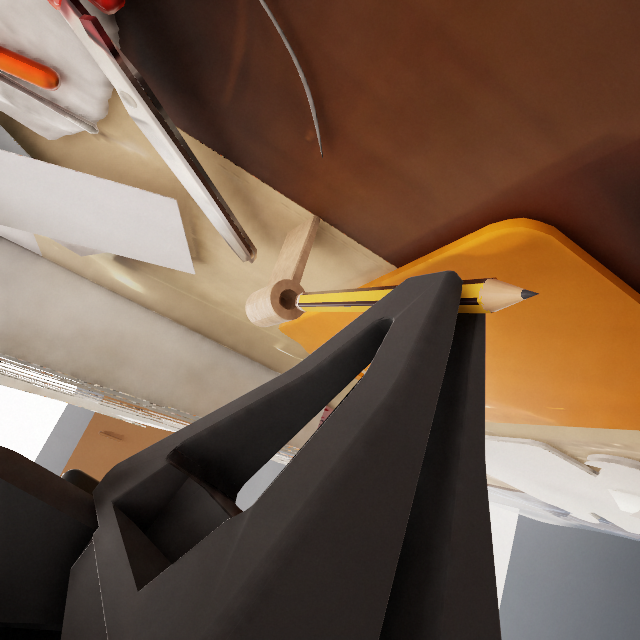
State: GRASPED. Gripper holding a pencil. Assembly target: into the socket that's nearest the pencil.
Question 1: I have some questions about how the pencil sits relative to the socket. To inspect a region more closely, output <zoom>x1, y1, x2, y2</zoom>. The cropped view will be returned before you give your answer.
<zoom>260, 260, 360, 360</zoom>
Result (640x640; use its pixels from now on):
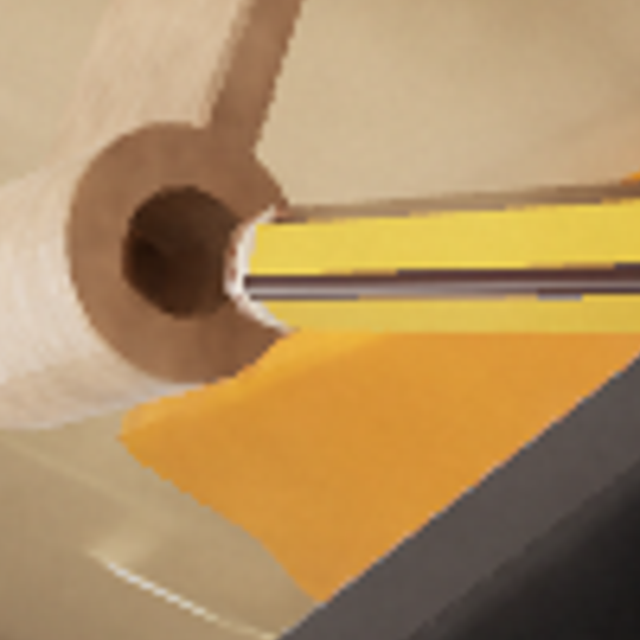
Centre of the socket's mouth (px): (186, 252)
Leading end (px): (269, 268)
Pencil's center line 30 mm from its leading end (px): (542, 259)
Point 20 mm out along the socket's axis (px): (357, 191)
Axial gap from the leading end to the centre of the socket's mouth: 8.6 mm
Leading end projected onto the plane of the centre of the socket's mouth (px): (200, 291)
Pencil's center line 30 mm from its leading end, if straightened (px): (572, 168)
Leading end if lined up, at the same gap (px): (254, 227)
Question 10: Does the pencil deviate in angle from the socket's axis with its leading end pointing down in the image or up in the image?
Up
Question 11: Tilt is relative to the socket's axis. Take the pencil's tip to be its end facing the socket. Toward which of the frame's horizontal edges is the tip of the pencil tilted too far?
Toward the top edge
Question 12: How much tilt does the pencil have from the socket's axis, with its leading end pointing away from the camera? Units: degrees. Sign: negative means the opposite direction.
6
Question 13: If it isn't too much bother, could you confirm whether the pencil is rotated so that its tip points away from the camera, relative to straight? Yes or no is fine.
Yes
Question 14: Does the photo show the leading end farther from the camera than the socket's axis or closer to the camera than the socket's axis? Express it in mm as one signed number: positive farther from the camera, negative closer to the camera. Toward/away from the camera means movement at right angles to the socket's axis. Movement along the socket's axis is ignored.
0.0
